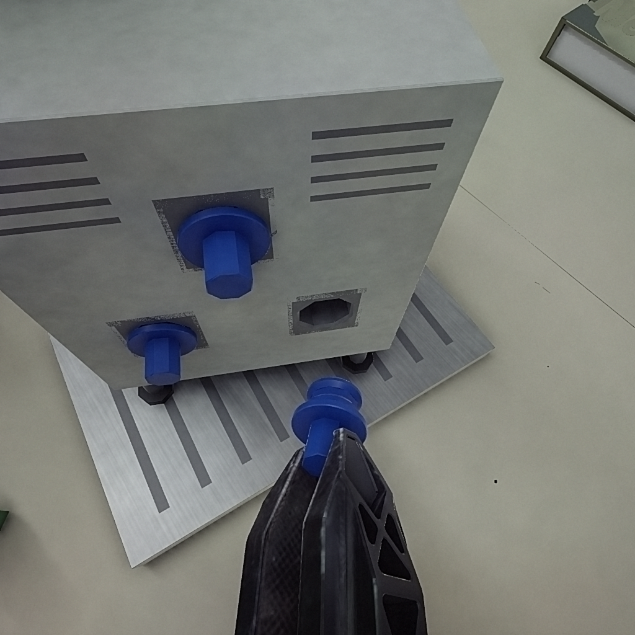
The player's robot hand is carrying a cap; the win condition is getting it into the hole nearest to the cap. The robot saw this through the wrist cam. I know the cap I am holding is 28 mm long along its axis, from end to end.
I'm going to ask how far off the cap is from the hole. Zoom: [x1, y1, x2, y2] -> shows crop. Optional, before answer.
[220, 250, 460, 490]
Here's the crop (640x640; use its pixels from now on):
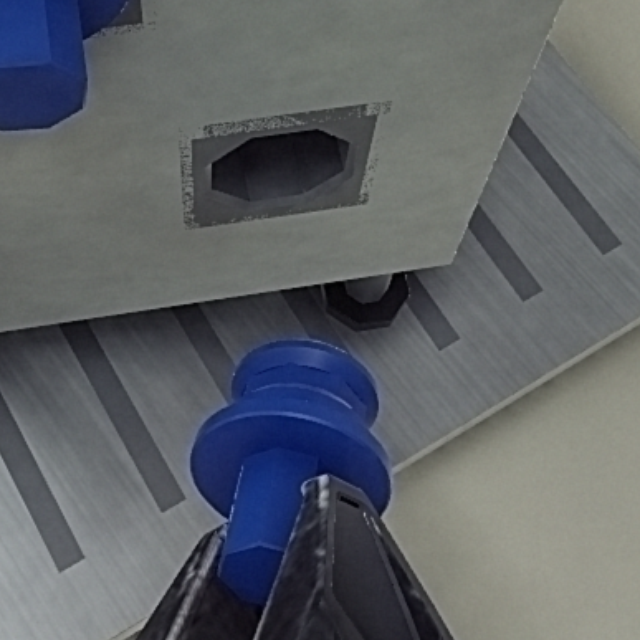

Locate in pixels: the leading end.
[307, 380]

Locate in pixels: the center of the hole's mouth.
[280, 171]

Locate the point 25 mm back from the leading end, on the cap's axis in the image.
[275, 554]

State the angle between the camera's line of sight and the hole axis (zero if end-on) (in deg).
62.2 deg

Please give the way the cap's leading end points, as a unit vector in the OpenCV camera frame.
[0.17, -0.61, 0.78]

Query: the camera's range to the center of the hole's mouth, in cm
15.8 cm

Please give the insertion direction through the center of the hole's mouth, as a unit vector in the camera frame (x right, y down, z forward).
[-0.17, -0.87, 0.46]

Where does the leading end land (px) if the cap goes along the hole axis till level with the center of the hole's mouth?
[265, 171]

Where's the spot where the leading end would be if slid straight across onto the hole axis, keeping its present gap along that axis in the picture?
[323, 379]

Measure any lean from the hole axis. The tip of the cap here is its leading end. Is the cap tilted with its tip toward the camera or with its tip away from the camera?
It's tilted 26.8° with its tip away from the camera.

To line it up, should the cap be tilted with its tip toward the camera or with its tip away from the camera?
Tilt it 26.8° with its tip toward the camera.

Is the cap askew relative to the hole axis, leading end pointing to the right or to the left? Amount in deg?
Right, 16.2 deg

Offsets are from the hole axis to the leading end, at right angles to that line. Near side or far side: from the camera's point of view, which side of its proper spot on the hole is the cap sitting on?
Near side
